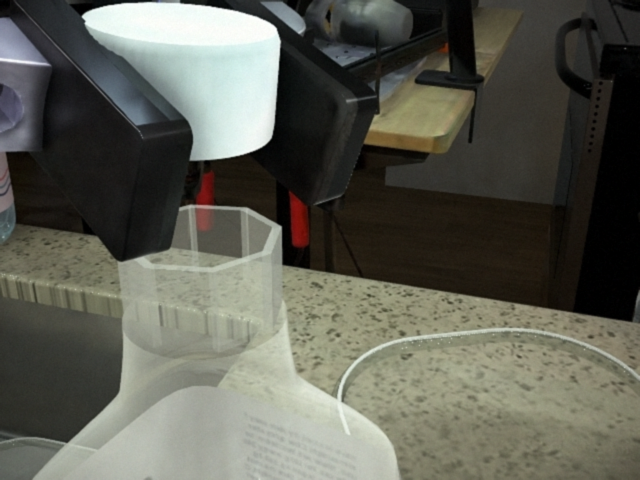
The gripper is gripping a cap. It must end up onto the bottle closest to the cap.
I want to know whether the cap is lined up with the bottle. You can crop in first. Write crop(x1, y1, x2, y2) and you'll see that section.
crop(0, 0, 360, 360)
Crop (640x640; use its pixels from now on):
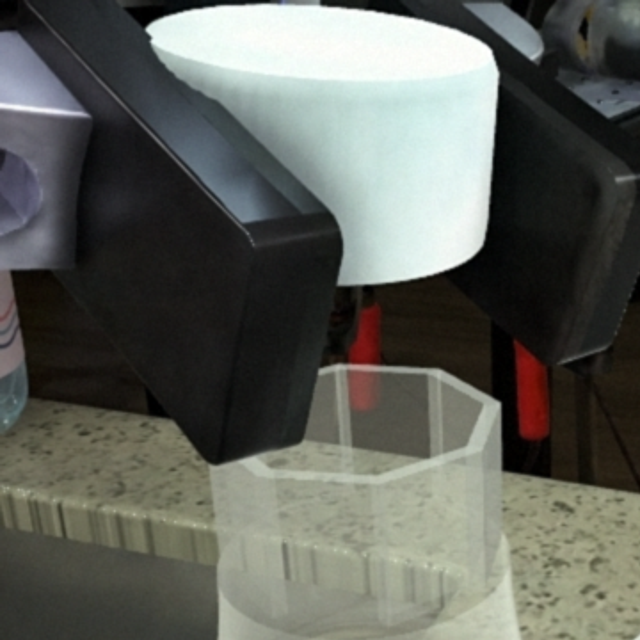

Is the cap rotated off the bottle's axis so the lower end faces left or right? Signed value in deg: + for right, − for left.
-4.5

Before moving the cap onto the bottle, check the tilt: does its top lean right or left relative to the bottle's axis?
Right

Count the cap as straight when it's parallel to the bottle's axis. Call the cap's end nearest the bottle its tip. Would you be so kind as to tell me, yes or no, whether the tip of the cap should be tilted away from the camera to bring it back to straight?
No

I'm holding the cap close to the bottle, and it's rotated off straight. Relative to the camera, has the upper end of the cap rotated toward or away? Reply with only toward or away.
toward

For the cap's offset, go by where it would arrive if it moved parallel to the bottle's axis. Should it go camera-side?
Yes.

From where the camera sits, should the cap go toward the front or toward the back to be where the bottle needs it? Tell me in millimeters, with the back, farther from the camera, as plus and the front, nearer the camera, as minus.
-15 mm

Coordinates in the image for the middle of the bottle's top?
[357, 418]

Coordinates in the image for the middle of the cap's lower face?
[320, 224]

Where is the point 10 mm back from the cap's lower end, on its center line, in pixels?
[321, 115]

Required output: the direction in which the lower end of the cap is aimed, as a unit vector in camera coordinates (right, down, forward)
[-0.10, 0.88, 0.46]

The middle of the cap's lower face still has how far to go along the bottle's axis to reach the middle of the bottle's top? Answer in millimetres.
13 mm

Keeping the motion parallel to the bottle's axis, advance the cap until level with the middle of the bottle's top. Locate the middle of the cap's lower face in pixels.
[330, 353]

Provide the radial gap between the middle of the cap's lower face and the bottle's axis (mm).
15 mm
